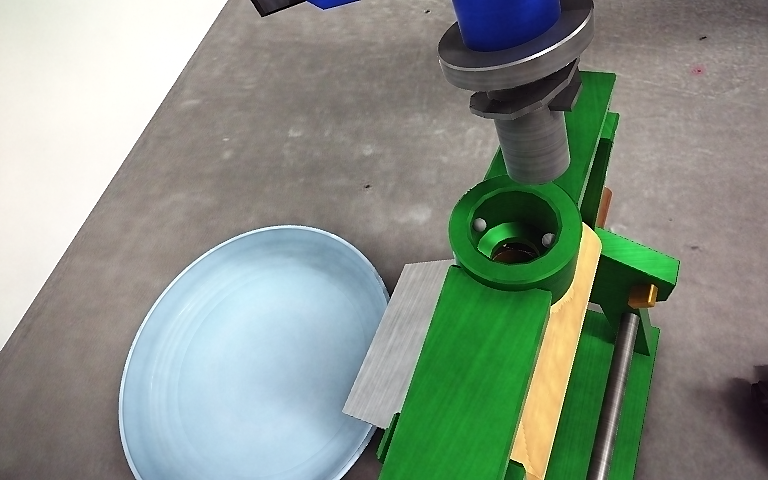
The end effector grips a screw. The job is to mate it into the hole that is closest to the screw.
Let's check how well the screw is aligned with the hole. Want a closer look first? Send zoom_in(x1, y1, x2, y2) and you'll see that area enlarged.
zoom_in(338, 10, 768, 440)
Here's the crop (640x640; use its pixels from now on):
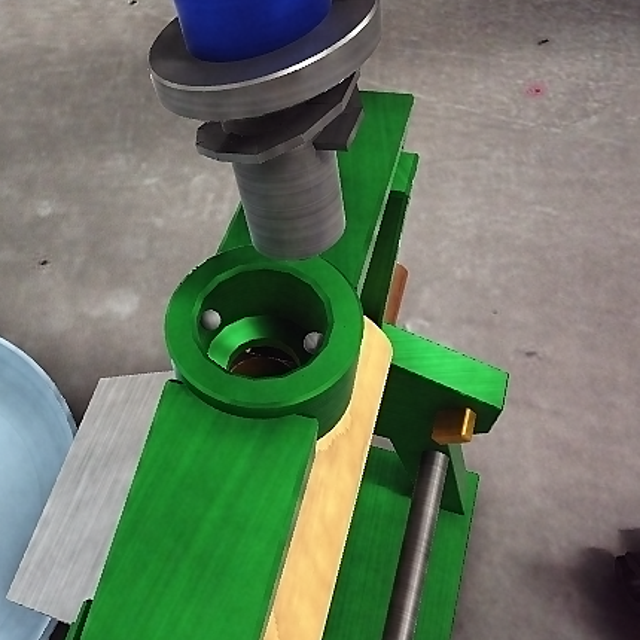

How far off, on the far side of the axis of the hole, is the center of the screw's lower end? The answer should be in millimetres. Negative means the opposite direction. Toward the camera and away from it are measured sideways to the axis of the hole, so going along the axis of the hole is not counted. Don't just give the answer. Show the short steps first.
Leading end at [299, 237], hole at [260, 318]
Gap along the axis ≈ 17.0 mm
Pushed straight in, it lands at [297, 306]
Its miss has a component of 11.7 px to the far side
Scale that way ≈ 5.48 px/mm
Offset = 11.7 / 5.48 = 2.1 mm
=> +2.1

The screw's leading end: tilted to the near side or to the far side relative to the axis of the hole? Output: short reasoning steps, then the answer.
If it were straight, the screw would be seen about 38° from end-on
It's seen about 49° from end-on
Its upper end leans 49 - 38 = 11° to the far side, so its leading end points to the near side
=> Near side

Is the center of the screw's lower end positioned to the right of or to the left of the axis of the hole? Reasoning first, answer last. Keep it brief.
Leading end at [299, 237], hole at [260, 318]
Gap along the axis ≈ 17.0 mm
Pushed straight in, it lands at [297, 306]
Its miss has a component of 37.4 px right
Scale that way ≈ 6.75 px/mm
Offset = 37.4 / 6.75 = 5.5 mm
=> Right

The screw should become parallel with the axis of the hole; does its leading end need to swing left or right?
Left

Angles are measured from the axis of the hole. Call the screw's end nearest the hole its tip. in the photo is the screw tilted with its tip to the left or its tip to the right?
right
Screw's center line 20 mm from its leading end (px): [273, 108]
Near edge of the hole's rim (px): [260, 377]
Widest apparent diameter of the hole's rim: 135 px
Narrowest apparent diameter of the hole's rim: 110 px
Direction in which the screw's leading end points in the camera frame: [0.37, 0.65, 0.67]
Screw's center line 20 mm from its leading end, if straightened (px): [301, 125]
